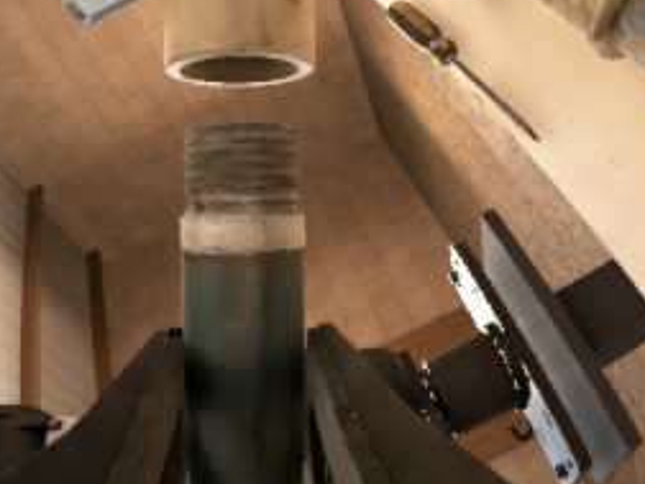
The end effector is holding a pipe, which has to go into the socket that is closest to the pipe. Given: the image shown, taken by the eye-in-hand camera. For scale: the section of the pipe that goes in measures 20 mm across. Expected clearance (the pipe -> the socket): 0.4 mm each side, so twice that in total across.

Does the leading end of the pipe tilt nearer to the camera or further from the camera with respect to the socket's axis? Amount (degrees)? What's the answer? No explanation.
further, 0.9°
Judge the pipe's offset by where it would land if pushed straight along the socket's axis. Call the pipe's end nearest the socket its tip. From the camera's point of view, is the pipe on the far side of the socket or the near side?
The near side
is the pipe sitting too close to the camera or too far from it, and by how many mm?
too close to the camera, 4 mm
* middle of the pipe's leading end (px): [240, 131]
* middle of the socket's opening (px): [239, 71]
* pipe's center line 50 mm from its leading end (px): [245, 414]
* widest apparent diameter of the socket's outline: 116 px
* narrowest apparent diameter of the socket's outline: 26 px
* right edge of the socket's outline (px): [298, 70]
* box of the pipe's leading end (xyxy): [182, 121, 298, 138]
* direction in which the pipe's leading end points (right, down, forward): [-0.02, -1.00, 0.01]
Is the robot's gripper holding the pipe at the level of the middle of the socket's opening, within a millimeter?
no
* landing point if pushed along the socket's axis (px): [239, 66]
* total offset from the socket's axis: 4 mm
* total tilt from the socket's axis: 1.0°
